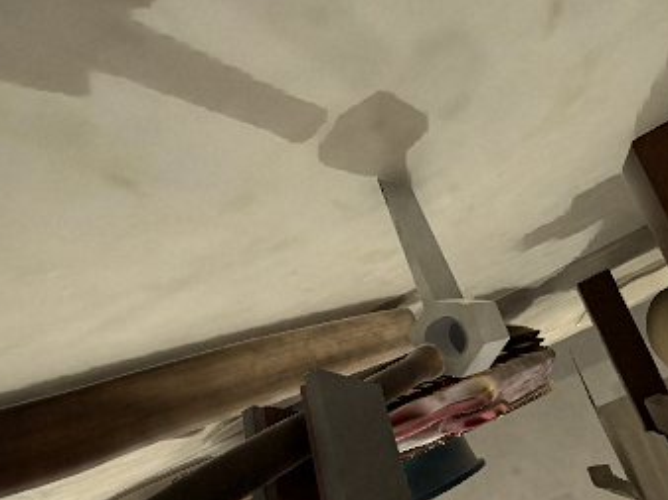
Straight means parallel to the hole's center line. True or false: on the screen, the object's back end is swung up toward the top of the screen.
False
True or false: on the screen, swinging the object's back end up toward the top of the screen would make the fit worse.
False
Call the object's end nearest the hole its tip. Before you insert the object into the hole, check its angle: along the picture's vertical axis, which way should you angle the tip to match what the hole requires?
Down
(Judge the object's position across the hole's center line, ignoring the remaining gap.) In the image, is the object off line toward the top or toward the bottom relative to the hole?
Toward the bottom
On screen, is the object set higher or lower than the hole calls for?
lower
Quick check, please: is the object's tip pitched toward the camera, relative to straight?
No
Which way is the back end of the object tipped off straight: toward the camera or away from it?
The back end is tipped toward the camera.
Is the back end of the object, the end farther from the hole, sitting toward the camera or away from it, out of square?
Toward the camera
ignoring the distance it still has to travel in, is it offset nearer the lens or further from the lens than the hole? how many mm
further from the lens, 3.2 mm
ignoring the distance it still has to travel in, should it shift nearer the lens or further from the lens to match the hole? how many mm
nearer the lens, 3.2 mm
